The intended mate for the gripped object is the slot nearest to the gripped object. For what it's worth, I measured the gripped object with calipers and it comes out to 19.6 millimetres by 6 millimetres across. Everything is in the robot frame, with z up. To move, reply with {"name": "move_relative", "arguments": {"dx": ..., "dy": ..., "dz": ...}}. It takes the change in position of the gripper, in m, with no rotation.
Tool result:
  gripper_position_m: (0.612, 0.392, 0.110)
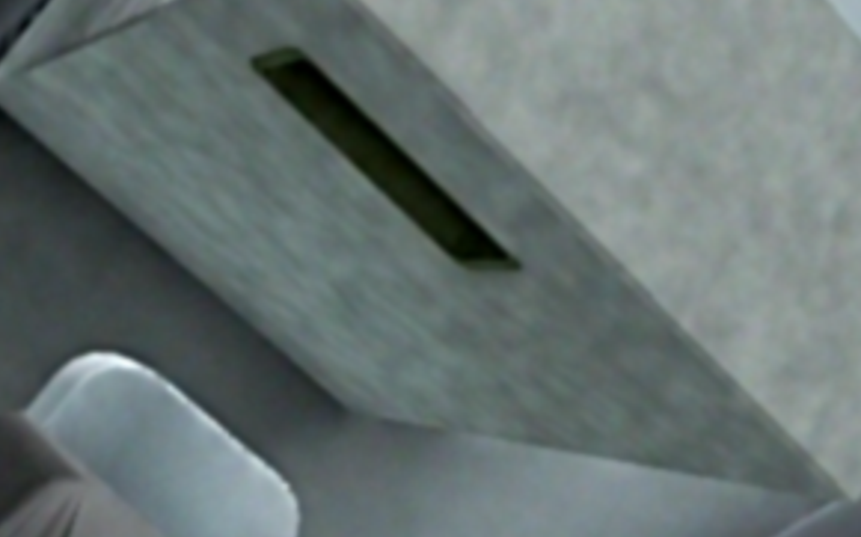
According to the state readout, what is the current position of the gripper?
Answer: (0.612, 0.392, 0.110)
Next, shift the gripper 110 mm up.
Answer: {"name": "move_relative", "arguments": {"dx": 0.000, "dy": 0.000, "dz": 0.110}}
